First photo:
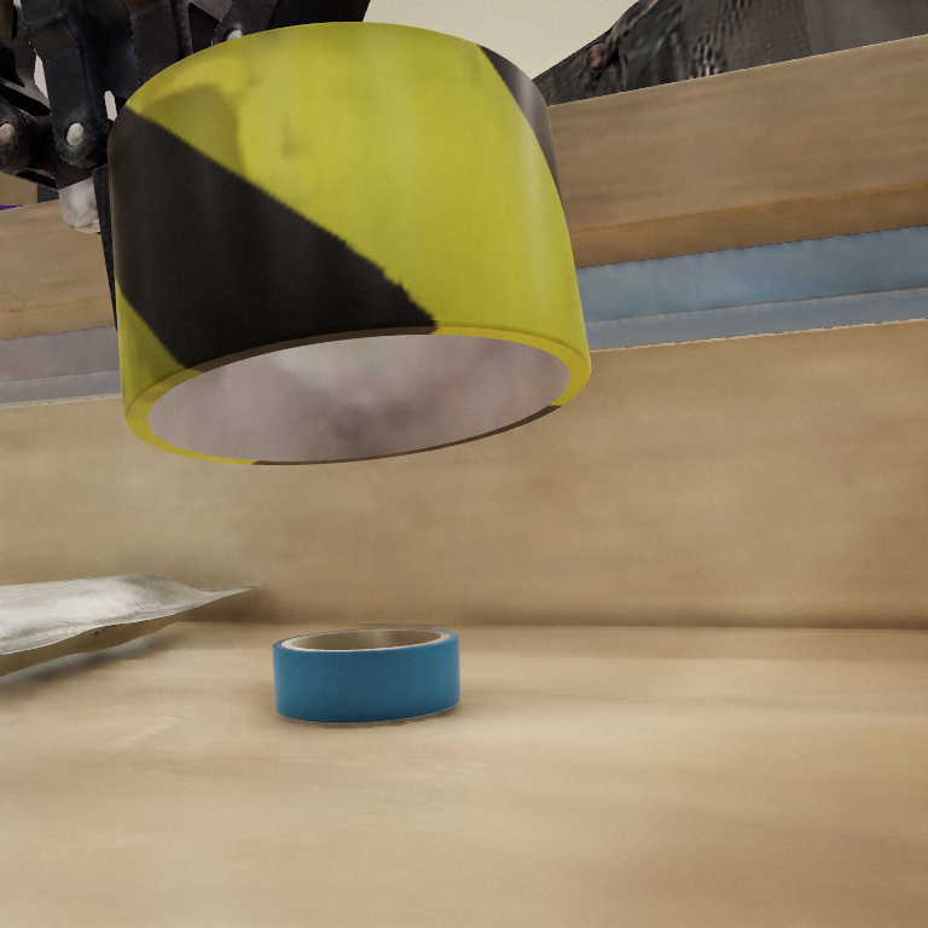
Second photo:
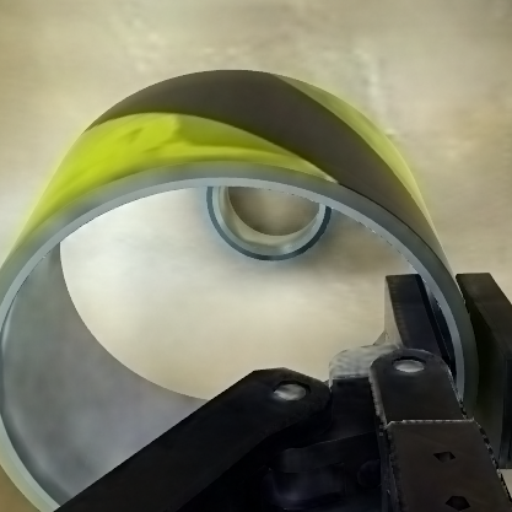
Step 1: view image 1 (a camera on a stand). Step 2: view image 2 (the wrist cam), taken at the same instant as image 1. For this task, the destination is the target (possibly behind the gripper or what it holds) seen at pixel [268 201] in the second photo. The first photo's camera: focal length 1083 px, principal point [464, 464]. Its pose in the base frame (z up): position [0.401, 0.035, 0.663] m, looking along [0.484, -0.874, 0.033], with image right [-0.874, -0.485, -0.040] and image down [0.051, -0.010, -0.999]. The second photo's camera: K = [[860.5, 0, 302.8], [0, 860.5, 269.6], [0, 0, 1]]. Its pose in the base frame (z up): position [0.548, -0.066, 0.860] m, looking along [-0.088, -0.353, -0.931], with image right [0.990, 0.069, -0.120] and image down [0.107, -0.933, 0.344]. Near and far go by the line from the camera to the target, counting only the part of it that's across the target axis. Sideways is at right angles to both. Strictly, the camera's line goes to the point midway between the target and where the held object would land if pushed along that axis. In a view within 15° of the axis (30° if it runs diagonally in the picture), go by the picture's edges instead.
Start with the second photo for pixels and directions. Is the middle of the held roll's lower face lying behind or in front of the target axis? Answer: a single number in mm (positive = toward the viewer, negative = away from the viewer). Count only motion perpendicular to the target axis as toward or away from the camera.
-1.6
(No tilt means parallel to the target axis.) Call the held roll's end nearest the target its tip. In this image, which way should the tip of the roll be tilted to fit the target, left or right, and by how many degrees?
Right, 11.6 degrees
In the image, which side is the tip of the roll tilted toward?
Left
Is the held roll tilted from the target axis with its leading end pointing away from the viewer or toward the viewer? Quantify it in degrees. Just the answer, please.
1.8 deg toward
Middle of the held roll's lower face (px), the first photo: [363, 408]
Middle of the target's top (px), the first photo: [366, 639]
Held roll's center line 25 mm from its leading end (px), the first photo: [349, 284]
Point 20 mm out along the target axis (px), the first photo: [362, 531]
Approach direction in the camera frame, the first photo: [0.04, 1.00, -0.03]
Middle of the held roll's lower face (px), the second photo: [237, 259]
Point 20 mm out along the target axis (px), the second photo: [255, 222]
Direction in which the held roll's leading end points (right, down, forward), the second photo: [-0.04, -0.46, 0.89]
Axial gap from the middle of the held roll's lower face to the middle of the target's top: 43.0 mm
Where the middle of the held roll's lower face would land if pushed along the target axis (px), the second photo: [267, 207]
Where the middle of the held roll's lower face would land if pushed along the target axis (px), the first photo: [372, 638]
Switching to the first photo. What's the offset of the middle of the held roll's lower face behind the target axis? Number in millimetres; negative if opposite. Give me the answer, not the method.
1.3
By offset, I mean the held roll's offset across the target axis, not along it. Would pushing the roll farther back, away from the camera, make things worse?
Yes
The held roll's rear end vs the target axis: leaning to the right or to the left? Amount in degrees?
4.3 deg left
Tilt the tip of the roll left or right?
Left
